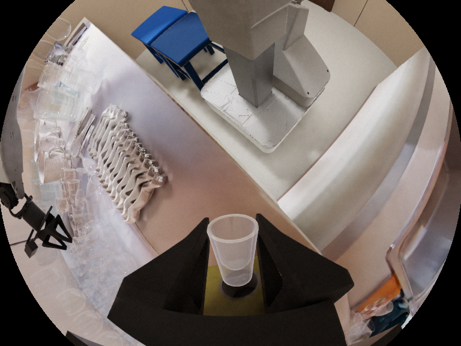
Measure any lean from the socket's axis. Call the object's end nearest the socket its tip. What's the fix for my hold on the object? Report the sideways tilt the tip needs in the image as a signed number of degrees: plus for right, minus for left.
11.1°
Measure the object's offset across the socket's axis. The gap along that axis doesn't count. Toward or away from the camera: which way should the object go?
Toward the camera
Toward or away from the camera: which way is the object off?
Away from the camera
